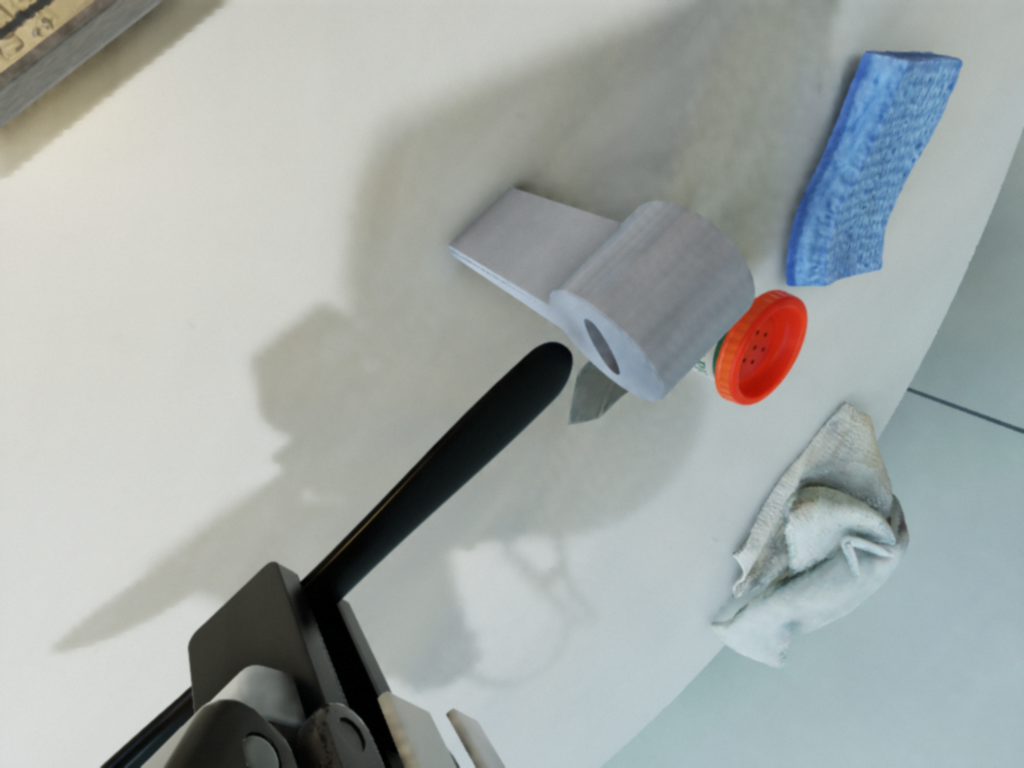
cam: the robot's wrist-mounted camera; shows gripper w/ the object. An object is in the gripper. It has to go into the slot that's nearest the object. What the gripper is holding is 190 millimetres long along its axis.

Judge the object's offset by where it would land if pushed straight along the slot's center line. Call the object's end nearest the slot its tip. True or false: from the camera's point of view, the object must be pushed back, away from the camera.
False

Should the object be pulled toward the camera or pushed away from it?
pulled

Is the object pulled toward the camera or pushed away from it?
pushed

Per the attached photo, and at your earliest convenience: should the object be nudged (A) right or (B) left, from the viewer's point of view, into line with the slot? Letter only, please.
A

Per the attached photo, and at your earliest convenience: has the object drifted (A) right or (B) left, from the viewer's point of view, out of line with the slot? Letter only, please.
B

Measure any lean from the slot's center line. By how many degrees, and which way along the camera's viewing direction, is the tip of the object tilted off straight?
9° away from the camera

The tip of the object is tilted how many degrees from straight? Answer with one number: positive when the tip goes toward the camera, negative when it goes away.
-9°
